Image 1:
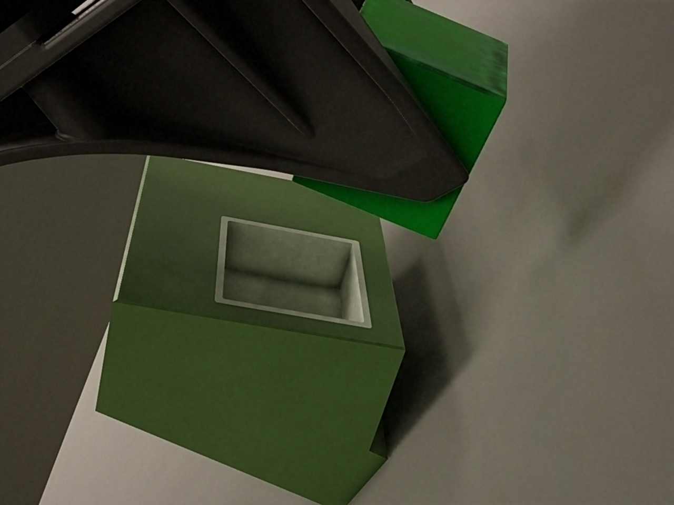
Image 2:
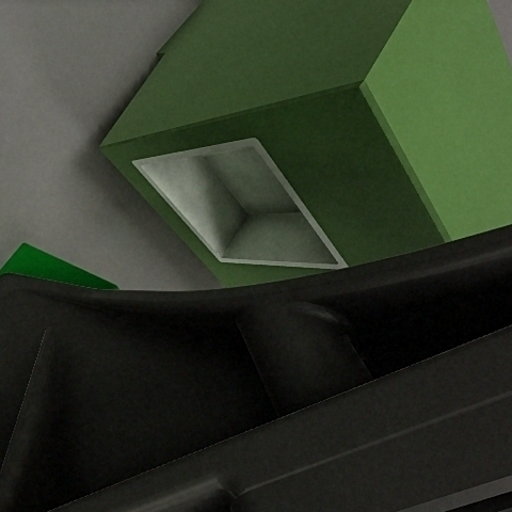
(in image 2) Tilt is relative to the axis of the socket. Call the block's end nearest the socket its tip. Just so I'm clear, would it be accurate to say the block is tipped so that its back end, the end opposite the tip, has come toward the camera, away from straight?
No

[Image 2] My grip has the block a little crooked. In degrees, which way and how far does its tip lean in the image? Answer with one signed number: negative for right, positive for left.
-5°

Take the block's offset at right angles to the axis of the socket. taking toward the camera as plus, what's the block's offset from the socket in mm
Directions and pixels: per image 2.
-5.4 mm

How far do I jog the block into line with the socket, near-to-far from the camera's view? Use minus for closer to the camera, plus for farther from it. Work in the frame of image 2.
-5.4 mm

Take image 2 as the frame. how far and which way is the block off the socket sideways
14.1 mm left

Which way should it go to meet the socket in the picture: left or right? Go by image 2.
Right
